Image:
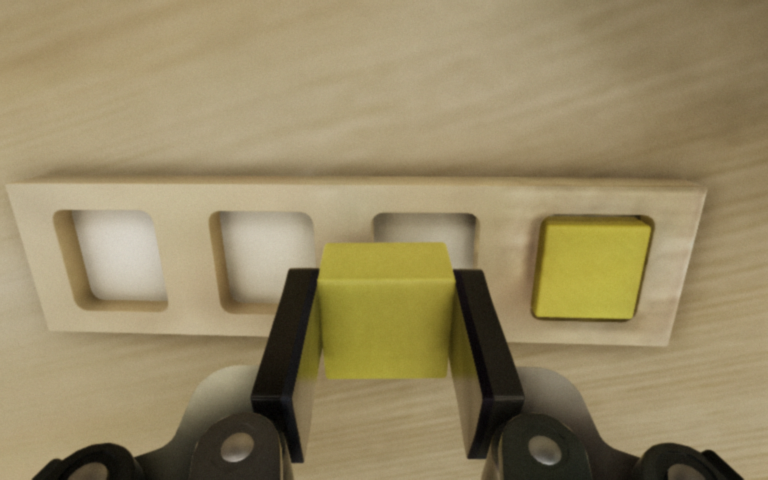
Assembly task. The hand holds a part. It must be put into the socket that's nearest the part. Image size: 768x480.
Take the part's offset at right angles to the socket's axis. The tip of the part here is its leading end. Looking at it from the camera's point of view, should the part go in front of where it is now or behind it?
behind
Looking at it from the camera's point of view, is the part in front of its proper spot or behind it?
front
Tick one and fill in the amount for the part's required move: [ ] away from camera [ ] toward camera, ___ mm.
Away from camera, 2.6 mm
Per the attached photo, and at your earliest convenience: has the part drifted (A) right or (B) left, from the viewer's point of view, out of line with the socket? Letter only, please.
B
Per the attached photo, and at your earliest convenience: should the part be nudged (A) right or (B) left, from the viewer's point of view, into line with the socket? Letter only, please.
A
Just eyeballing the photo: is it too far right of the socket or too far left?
It's too far left.
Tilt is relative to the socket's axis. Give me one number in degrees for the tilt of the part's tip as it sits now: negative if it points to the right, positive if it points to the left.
+4°
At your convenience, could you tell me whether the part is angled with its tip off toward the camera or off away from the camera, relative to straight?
Toward
